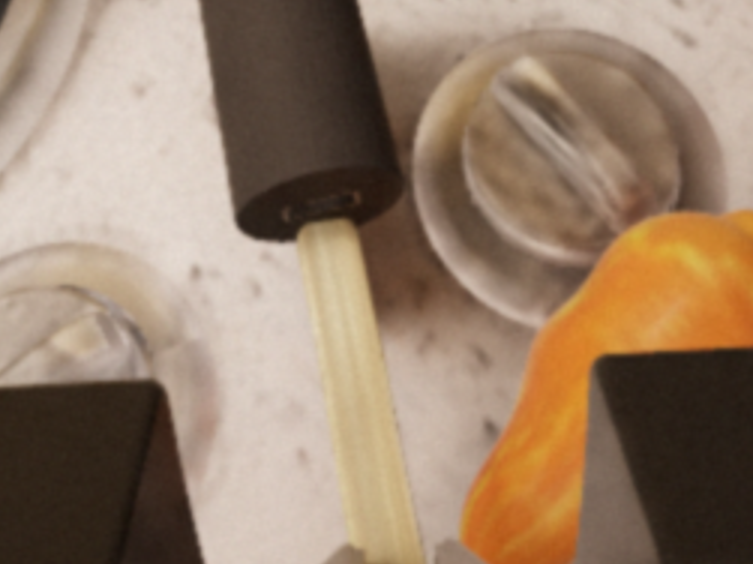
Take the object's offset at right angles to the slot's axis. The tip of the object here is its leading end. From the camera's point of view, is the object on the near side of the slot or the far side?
The far side.
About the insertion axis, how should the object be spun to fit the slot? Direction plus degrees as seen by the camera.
CCW 10°
